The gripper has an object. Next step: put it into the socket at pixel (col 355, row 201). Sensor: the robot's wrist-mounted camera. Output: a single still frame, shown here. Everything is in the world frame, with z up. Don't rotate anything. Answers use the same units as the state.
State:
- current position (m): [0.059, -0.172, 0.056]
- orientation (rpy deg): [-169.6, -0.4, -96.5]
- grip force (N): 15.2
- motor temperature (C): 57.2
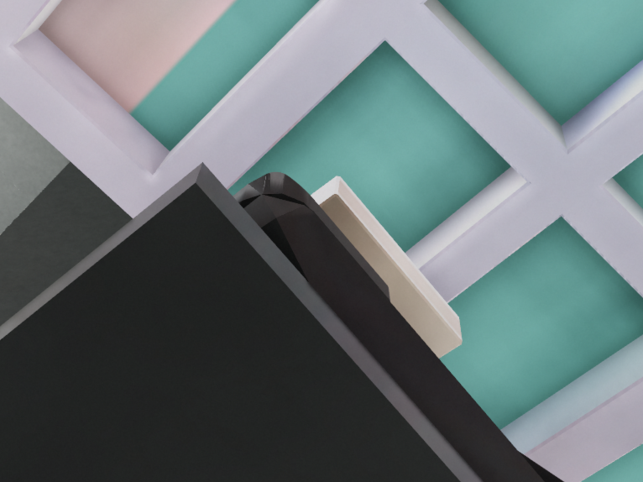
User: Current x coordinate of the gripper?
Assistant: 0.059
